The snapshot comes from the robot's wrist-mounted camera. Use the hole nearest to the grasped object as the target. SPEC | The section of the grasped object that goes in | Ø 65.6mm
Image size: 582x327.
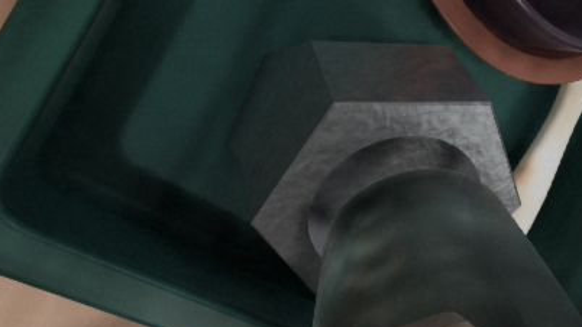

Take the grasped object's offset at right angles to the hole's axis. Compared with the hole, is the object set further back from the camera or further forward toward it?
Further forward

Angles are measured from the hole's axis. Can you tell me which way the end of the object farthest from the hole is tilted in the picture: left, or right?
Left

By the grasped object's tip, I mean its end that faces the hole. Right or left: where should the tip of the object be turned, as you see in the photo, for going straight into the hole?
left

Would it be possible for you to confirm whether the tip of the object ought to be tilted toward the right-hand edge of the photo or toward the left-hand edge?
It ought to be tilted toward the left-hand edge.
